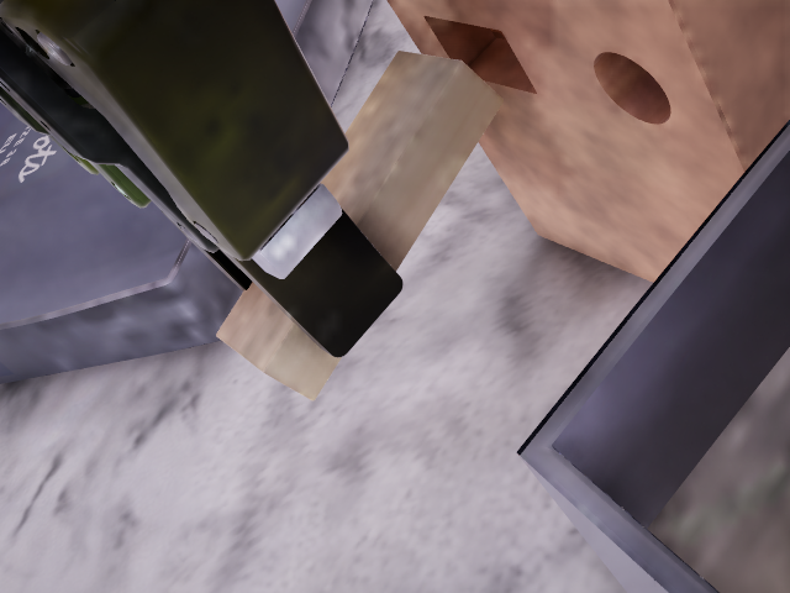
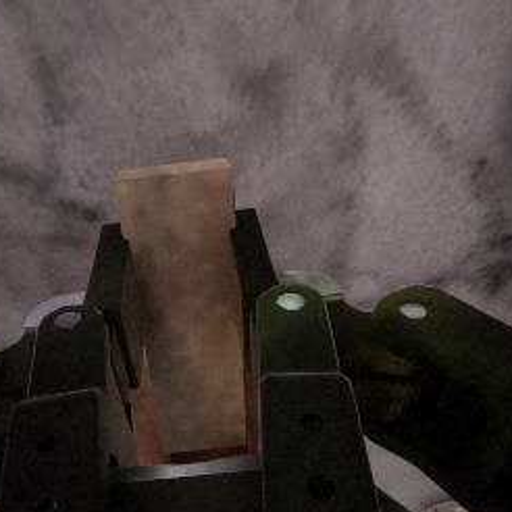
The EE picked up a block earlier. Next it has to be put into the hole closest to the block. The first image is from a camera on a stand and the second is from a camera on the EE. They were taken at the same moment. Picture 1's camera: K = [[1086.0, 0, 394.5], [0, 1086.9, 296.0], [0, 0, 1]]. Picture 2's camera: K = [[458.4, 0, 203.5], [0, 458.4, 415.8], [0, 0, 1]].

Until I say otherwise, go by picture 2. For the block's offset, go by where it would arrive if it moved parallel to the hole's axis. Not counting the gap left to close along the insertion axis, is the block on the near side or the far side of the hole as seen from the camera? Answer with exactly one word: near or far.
near

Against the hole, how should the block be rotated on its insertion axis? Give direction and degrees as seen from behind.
Clockwise 4°

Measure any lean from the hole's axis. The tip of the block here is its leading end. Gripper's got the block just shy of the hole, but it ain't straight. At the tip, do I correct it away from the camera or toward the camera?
Away

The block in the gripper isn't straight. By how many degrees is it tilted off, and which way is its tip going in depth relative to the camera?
13°, tip toward the camera
